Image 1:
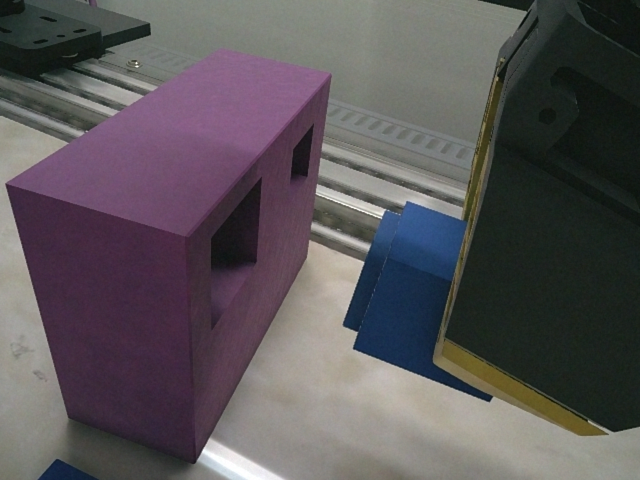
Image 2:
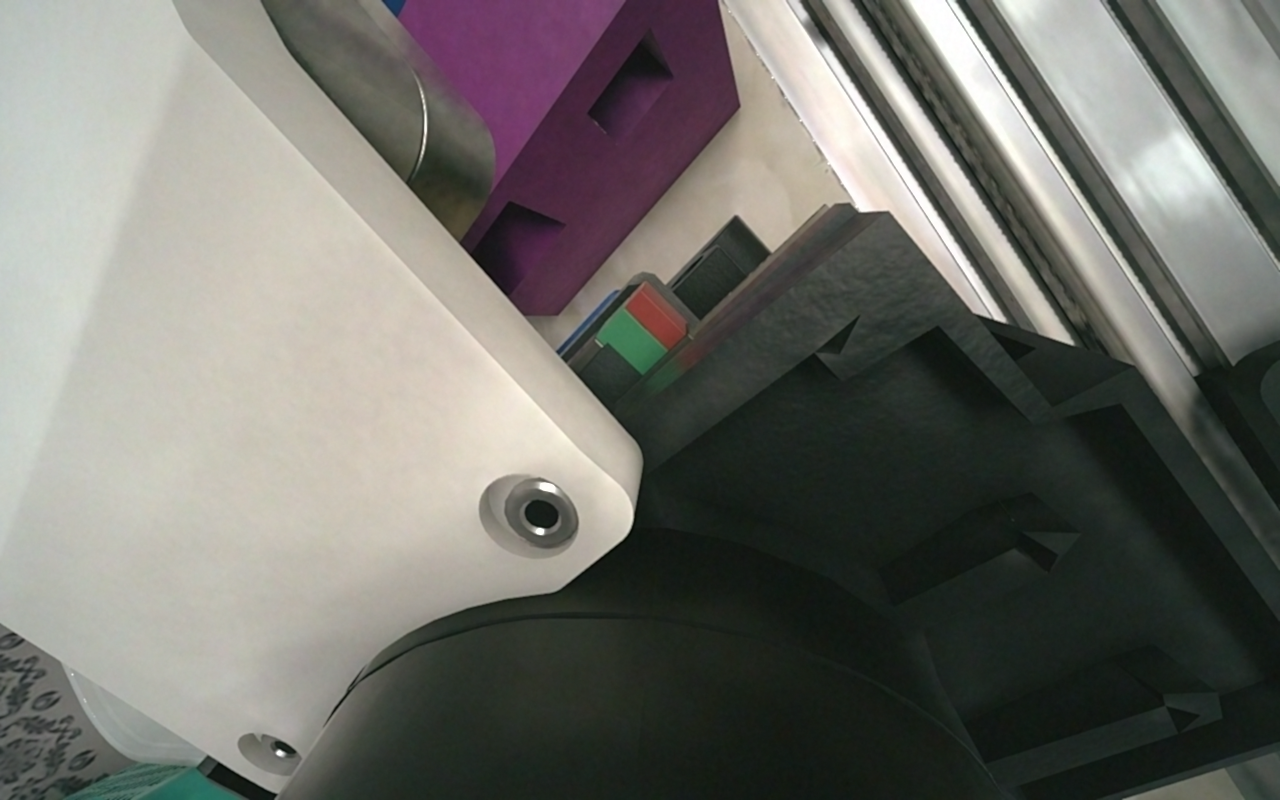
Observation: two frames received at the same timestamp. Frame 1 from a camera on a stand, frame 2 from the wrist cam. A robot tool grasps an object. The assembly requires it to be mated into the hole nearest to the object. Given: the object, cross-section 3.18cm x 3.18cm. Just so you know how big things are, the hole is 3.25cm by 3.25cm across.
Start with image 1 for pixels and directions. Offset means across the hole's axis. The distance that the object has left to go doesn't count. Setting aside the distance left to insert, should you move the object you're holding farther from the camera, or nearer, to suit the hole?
Nearer

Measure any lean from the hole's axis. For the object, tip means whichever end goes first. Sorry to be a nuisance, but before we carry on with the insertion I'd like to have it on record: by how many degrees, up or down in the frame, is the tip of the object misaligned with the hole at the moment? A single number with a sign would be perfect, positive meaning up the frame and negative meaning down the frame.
+4.3°

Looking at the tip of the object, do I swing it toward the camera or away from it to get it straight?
Away

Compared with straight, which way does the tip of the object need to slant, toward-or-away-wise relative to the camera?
Away from the camera

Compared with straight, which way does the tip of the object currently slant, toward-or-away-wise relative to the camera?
Toward the camera

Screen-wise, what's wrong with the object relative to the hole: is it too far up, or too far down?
It's too far up on the screen.

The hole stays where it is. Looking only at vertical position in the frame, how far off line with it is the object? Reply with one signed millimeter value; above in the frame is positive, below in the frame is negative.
+6.0 mm
